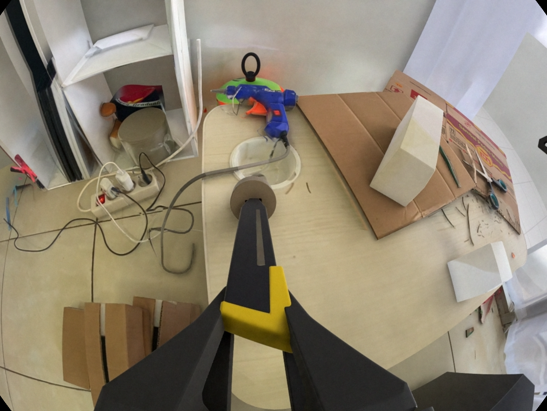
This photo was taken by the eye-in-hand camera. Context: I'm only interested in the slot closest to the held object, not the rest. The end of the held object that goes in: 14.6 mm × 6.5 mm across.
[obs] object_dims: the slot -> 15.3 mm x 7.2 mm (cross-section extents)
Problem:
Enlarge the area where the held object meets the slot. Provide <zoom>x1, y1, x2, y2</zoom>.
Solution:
<zoom>210, 160, 310, 260</zoom>
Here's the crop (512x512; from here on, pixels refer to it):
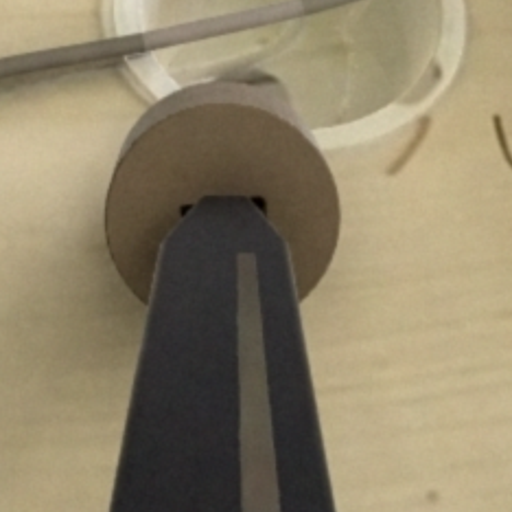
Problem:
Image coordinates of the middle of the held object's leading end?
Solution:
[225, 202]
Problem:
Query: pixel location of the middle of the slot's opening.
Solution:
[222, 221]
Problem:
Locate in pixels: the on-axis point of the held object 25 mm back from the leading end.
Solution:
[224, 262]
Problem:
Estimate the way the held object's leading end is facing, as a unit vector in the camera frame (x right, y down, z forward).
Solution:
[-0.08, -0.37, 0.92]
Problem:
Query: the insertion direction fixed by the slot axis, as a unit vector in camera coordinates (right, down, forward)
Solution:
[-0.10, -0.28, 0.95]
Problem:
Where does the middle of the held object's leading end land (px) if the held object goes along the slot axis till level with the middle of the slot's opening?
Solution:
[224, 200]
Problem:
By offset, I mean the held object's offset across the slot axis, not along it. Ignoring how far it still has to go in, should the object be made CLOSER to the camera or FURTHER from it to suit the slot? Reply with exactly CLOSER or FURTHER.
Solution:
FURTHER
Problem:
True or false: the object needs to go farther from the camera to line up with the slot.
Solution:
True
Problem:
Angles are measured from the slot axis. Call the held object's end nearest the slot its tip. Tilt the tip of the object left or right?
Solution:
Left
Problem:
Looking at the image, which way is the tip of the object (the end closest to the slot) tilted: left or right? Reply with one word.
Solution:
right
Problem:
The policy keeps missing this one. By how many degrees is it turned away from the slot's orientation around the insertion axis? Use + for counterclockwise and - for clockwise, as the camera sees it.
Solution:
-7°
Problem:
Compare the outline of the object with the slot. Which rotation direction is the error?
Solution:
Clockwise
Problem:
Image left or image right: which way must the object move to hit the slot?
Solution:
Image left
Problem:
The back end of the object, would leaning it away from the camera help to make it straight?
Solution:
No
